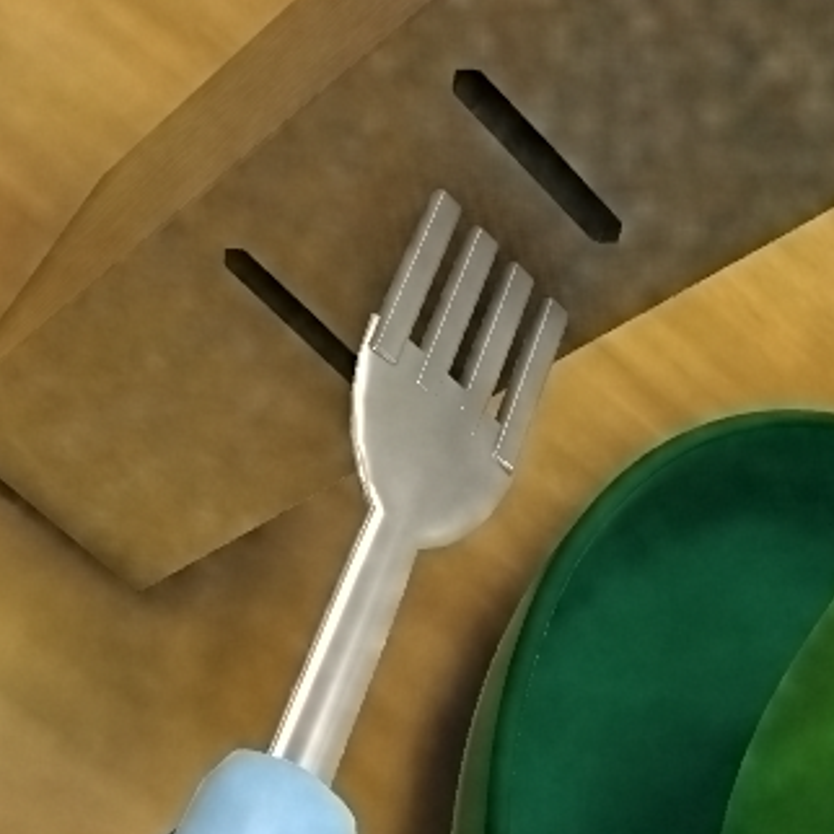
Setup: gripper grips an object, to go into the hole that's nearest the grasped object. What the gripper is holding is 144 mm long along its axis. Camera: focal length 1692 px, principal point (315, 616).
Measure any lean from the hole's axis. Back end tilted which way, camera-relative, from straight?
Away from the camera.
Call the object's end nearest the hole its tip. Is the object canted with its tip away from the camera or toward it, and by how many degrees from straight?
Tip toward the camera, 4°
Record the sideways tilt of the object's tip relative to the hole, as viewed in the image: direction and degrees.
Left, 2°
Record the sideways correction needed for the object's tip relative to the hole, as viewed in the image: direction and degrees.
Right, 2°
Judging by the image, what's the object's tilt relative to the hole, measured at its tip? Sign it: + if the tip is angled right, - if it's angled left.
-2°
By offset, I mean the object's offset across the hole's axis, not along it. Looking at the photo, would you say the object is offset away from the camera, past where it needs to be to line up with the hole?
Yes
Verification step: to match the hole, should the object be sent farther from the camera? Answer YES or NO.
NO
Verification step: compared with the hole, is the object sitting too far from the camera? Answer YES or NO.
YES
